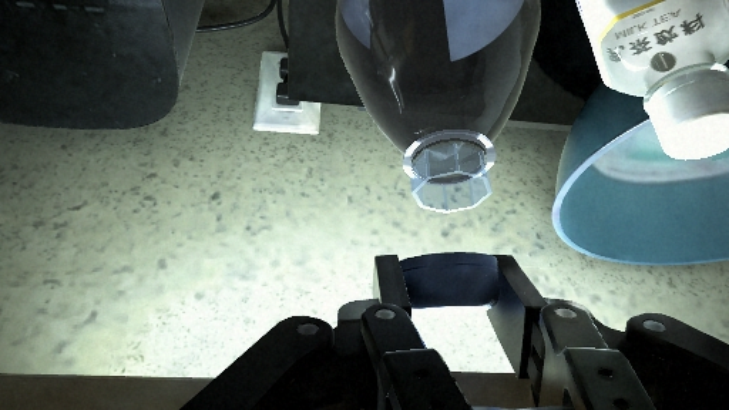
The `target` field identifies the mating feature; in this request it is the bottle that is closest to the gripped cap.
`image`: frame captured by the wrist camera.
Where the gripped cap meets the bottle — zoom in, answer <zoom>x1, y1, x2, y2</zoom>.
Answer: <zoom>330, 110, 570, 350</zoom>
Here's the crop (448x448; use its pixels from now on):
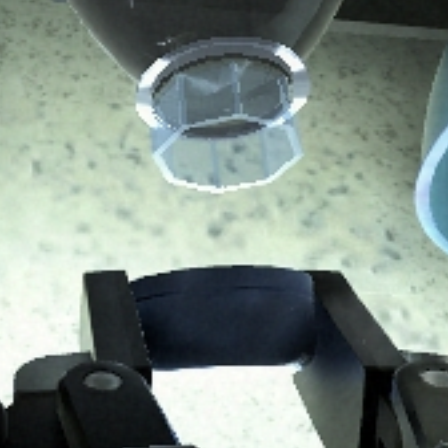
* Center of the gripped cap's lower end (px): (214, 284)
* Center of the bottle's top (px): (228, 156)
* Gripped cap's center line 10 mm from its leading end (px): (218, 343)
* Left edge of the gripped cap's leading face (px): (118, 290)
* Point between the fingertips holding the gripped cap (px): (207, 322)
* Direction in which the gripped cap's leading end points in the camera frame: [-0.03, -0.96, 0.29]
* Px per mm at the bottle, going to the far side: 2.9
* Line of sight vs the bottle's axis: 59°
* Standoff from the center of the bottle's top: 24 mm
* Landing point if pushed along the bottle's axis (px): (204, 163)
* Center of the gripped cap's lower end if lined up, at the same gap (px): (240, 278)

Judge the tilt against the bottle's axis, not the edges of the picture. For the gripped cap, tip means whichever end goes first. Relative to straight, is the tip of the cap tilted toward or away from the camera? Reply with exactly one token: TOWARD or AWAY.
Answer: TOWARD

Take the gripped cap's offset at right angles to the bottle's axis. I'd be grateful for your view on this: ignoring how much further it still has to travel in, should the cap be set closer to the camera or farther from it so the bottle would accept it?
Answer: closer
